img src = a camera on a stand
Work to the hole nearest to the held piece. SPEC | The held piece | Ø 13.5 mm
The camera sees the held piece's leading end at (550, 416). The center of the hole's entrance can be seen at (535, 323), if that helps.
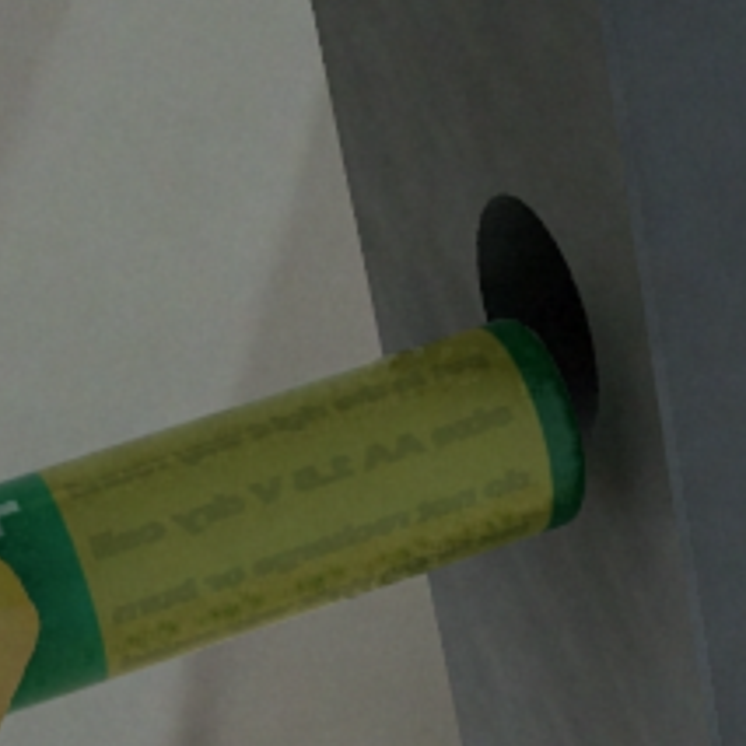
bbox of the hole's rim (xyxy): [476, 193, 598, 447]
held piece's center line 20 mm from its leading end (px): (256, 514)
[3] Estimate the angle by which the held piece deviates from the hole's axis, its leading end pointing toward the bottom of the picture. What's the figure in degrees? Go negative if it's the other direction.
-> 1
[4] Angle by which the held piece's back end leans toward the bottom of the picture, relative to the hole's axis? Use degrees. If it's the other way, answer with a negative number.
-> -1
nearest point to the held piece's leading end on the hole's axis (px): (506, 332)
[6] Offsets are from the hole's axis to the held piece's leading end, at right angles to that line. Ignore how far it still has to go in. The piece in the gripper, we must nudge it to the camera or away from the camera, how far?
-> Away from the camera, 3 mm.
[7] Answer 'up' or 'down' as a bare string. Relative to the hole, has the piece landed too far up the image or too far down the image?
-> down
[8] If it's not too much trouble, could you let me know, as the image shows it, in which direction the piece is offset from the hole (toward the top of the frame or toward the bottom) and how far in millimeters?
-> Toward the bottom of the frame, 6 mm
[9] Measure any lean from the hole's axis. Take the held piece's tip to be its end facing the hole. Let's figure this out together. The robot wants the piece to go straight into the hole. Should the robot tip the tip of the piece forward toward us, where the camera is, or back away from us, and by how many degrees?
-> Back away from us, 2 degrees.
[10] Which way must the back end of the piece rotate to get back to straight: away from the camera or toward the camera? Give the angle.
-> Toward the camera, 2°
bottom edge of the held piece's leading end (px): (582, 519)
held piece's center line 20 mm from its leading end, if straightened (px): (260, 517)
